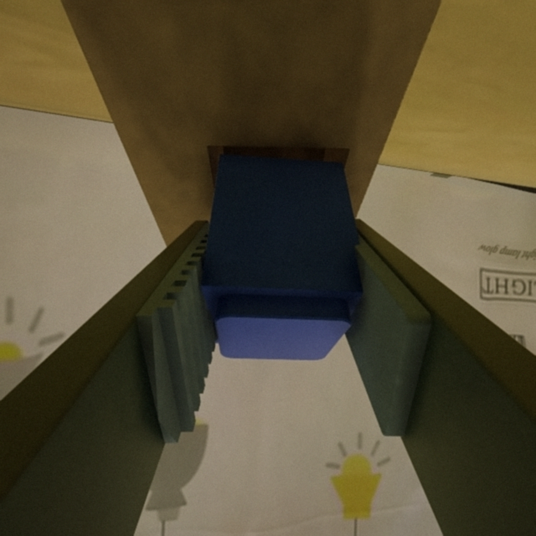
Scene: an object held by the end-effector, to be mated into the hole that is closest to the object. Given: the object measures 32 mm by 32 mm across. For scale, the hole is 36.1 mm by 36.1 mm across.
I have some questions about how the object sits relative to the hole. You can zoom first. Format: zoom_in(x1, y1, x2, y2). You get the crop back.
zoom_in(120, 20, 450, 350)
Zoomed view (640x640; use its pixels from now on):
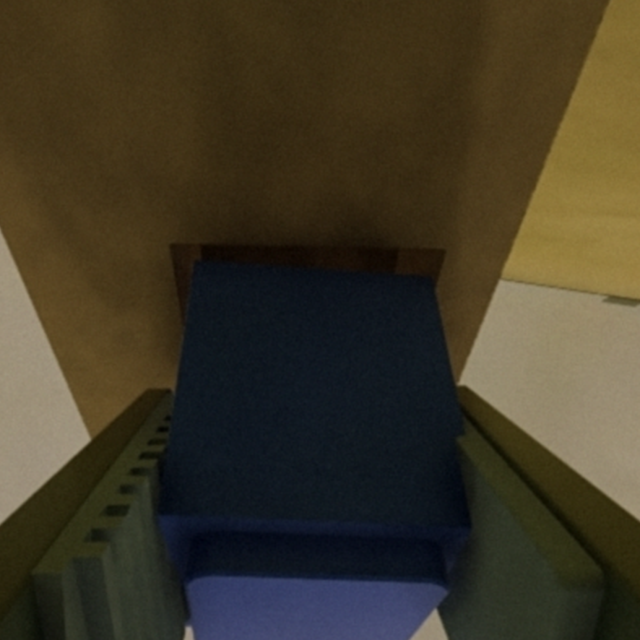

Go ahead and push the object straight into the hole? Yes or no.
No. Turn the object 3° anticlockwise, as seen from its tail end. Then push it straight in.

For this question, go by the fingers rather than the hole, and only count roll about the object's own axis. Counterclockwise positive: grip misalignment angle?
-5°

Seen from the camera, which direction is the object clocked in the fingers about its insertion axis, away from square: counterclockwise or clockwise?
clockwise

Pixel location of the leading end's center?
(302, 354)

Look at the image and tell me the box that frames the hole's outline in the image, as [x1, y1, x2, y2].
[168, 243, 447, 423]

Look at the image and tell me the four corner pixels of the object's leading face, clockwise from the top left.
(193, 258), (433, 275), (382, 424), (203, 415)

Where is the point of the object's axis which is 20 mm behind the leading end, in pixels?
(304, 459)

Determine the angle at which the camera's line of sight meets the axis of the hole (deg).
44

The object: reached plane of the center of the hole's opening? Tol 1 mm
Yes

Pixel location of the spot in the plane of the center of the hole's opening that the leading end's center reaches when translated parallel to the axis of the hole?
(302, 351)

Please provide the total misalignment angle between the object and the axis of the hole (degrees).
0
